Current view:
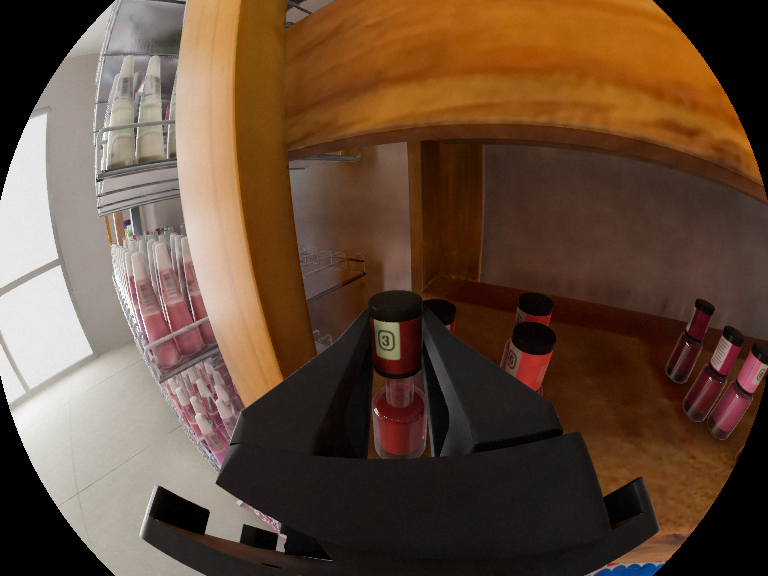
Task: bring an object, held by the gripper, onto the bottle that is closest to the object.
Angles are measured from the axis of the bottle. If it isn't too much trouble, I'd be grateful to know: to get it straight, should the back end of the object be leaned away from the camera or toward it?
Toward

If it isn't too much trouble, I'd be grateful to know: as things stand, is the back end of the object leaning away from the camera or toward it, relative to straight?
Away

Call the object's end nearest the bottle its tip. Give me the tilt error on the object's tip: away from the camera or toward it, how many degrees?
Toward the camera, 4.6°

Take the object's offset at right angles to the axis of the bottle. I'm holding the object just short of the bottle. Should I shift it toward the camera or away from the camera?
I should shift it toward the camera.

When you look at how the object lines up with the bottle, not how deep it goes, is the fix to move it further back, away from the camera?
No

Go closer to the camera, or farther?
Closer.
